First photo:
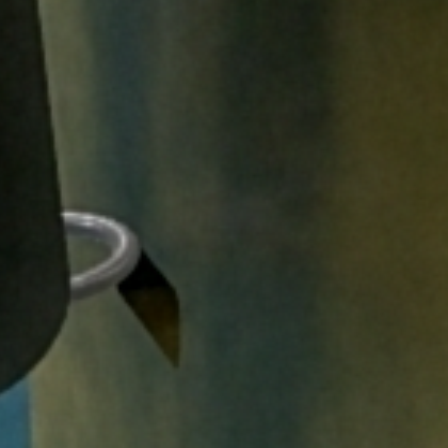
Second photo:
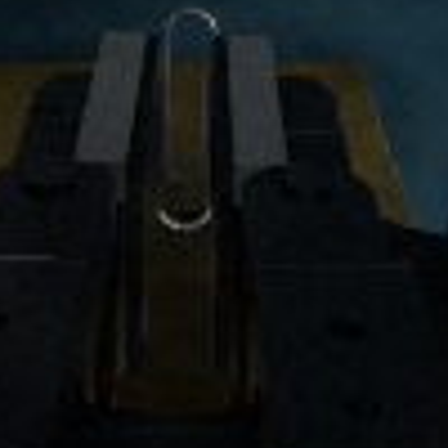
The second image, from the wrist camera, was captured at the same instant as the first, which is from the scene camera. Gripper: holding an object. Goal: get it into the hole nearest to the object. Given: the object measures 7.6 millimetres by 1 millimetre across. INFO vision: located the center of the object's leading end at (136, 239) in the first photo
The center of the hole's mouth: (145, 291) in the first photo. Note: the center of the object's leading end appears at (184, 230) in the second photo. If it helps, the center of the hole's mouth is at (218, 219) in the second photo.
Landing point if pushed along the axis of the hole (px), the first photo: (175, 234)
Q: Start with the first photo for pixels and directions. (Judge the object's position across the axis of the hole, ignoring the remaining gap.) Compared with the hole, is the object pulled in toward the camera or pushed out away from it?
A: Pulled in
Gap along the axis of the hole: 1.5 mm
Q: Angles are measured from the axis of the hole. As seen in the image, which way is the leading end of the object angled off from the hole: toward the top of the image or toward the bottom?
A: top
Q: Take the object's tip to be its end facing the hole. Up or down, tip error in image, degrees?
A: Up 5°
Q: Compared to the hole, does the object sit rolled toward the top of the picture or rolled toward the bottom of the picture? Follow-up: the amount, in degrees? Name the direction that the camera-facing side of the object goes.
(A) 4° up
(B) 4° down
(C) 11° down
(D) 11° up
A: B
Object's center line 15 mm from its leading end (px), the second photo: (186, 115)
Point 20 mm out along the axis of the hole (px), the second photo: (223, 76)
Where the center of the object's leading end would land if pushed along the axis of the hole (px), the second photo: (184, 240)
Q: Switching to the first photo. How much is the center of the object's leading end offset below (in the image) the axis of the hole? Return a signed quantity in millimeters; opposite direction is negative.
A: -2.3
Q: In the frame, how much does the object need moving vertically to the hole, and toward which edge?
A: 2.3 mm, toward the bottom edge
